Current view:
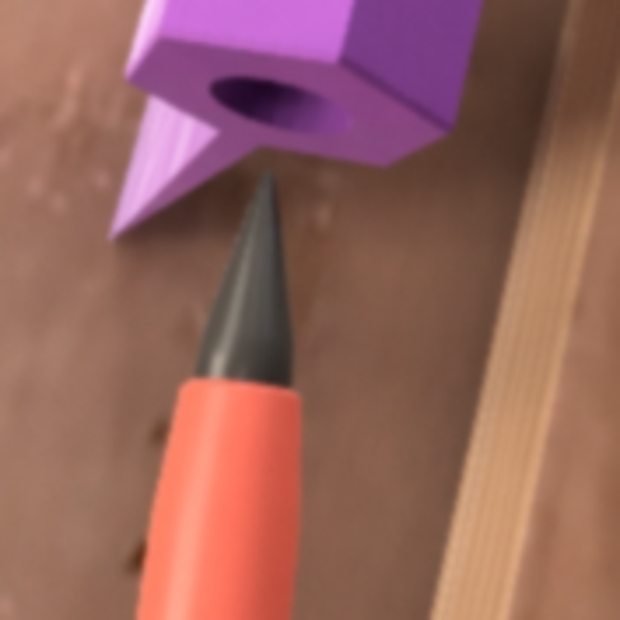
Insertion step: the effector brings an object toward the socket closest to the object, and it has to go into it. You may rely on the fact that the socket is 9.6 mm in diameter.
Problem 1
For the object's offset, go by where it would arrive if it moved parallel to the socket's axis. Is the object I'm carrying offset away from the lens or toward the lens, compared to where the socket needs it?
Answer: It's offset toward the lens.
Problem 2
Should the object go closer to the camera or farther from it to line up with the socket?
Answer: Farther
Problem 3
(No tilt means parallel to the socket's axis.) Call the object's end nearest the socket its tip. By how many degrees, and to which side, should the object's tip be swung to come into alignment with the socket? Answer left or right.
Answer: 7 degrees, right
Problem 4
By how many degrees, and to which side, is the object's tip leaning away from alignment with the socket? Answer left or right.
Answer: 7 degrees, left
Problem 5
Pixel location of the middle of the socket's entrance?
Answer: (281, 107)
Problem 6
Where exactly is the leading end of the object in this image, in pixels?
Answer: (268, 171)
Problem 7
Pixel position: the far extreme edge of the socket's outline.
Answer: (275, 127)
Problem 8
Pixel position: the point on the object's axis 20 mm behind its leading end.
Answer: (229, 495)
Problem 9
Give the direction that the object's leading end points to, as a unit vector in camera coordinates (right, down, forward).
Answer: [0.12, -0.97, 0.22]
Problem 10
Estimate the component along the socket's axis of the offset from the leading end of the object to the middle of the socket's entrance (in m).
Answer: 0.0050 m
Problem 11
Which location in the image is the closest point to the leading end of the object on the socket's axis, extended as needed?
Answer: (262, 179)
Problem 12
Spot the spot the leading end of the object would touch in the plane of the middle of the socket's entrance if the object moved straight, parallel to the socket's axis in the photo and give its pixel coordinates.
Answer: (288, 96)
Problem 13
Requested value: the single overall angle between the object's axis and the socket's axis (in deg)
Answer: 7°
